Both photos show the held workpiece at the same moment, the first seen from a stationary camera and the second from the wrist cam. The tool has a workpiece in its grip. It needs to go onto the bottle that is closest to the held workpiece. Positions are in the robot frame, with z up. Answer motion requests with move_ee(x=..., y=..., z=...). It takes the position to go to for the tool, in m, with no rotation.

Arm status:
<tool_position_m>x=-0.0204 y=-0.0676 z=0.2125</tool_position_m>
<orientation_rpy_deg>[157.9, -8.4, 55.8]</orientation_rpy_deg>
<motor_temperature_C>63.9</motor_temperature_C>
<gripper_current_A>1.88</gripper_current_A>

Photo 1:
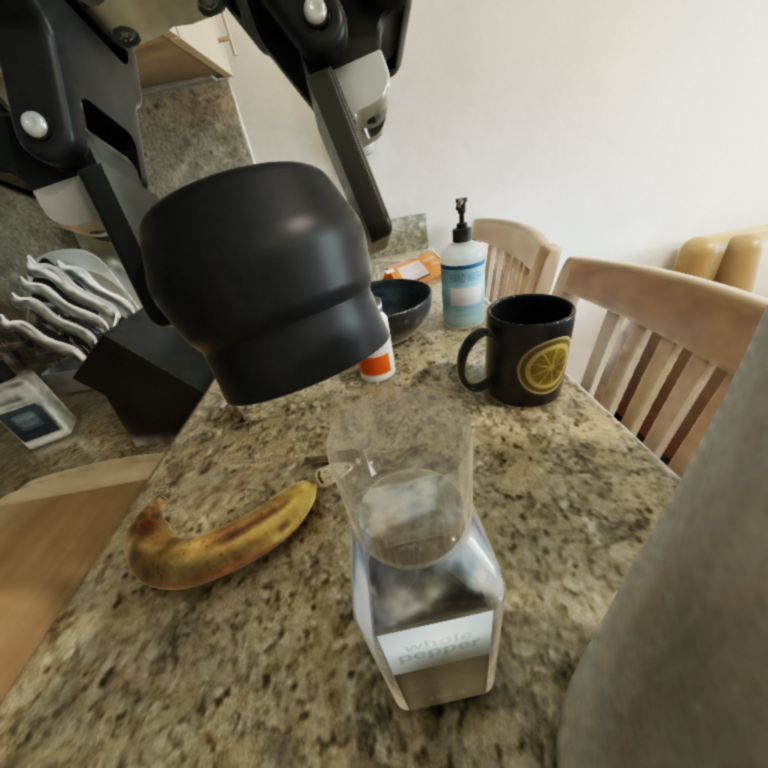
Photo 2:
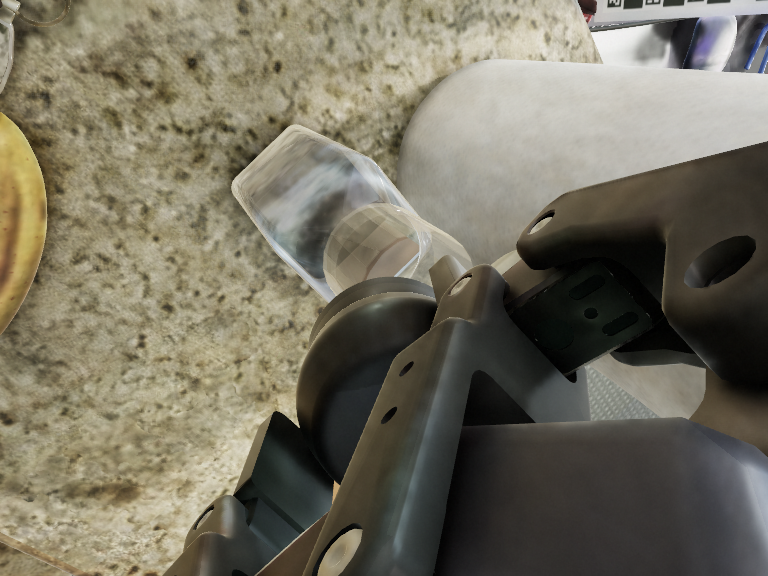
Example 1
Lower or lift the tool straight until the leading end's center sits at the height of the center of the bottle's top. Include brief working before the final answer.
Now at x=-0.0204 y=-0.0676 z=0.2125
Move by x=0.0000 y=0.0000 z=-0.0224
x: -0.0204 + 0.0000 = -0.0204
y: -0.0676 + 0.0000 = -0.0676
z: 0.2125 - 0.0224 = 0.1901
So: move_ee(x=-0.0204, y=-0.0676, z=0.1901)
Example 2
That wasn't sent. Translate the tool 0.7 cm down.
move_ee(x=-0.0204, y=-0.0676, z=0.2055)
